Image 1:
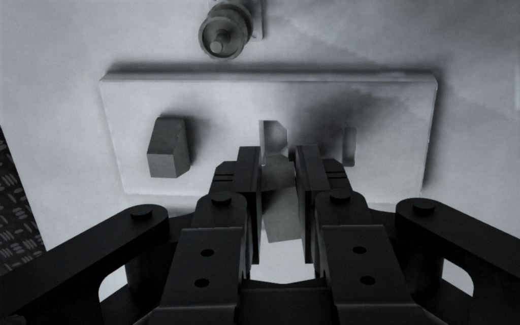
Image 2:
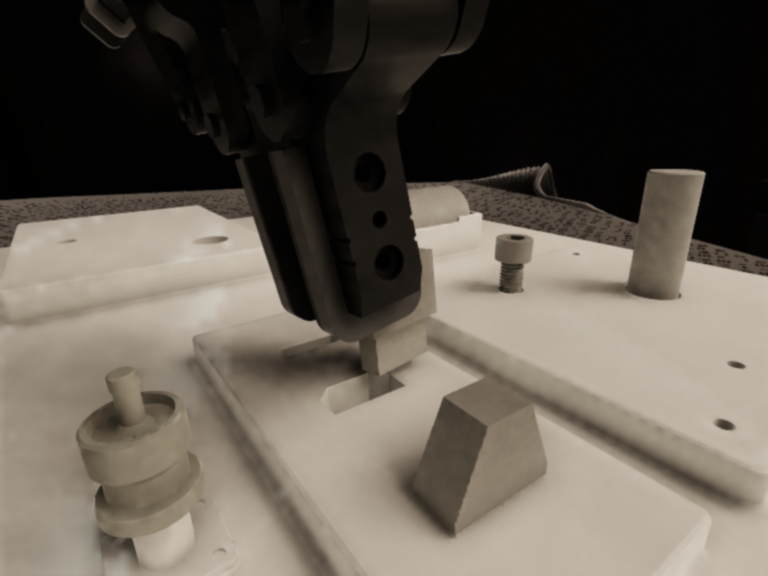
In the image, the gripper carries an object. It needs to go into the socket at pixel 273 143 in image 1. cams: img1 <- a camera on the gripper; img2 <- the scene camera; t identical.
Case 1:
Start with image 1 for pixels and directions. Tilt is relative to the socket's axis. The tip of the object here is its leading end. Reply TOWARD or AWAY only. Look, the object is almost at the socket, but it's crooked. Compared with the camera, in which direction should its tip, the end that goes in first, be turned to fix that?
TOWARD

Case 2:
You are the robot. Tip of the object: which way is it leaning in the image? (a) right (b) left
b

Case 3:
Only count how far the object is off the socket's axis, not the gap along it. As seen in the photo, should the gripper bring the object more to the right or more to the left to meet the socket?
It should bring it more to the left.

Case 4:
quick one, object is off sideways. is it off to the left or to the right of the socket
to the right

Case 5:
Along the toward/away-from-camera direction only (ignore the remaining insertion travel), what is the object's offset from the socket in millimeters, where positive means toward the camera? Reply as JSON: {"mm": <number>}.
{"mm": -10.6}
